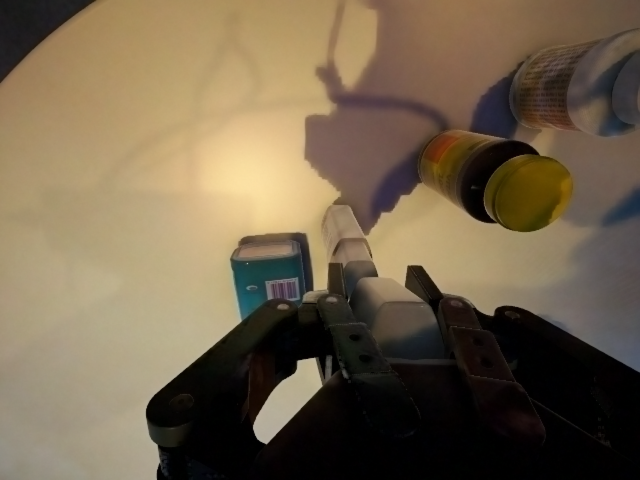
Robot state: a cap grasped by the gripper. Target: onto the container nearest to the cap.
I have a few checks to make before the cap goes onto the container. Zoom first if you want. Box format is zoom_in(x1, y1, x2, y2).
zoom_in(250, 210, 500, 460)
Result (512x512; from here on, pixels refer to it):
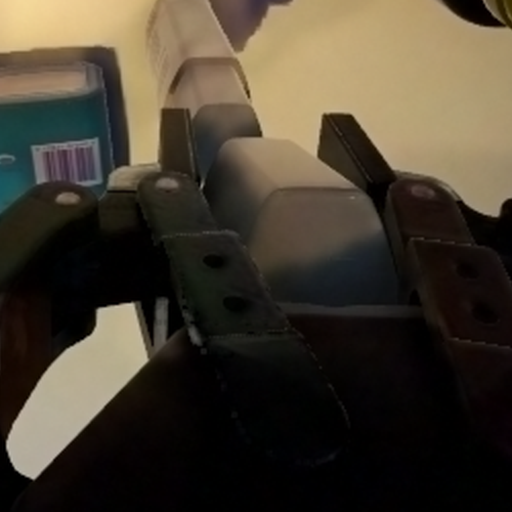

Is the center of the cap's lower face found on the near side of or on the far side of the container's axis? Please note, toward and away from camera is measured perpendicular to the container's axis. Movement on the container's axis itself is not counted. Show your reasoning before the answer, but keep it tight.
Leading end at (256, 236), container at (221, 166)
Gap along the axis ≈ 37.9 mm
Pushed straight on, it lands at (226, 149)
Its miss has a component of 14.3 px to the near side
Scale that way ≈ 3.0 px/mm
Offset = 14.3 / 3.0 = 4.8 mm
So: near side

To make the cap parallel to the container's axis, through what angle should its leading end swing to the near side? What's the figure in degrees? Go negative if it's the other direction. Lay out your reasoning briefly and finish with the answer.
Leading end at (256, 236)
30 mm back along its center line: (292, 291)
If it were straight, that would be at (292, 339)
The difference has a component of 38.9 px to the near side
At about 4.03 px/mm, that's 38.9 / 4.03 = 9.7 mm
Its back end leans asin(9.7 / 30) = 19° that way, so its leading end points to the far side
So: 19

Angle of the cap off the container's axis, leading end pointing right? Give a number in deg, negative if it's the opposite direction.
-5
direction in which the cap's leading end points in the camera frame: [-0.05, -0.07, 1.00]
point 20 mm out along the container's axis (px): (234, 208)
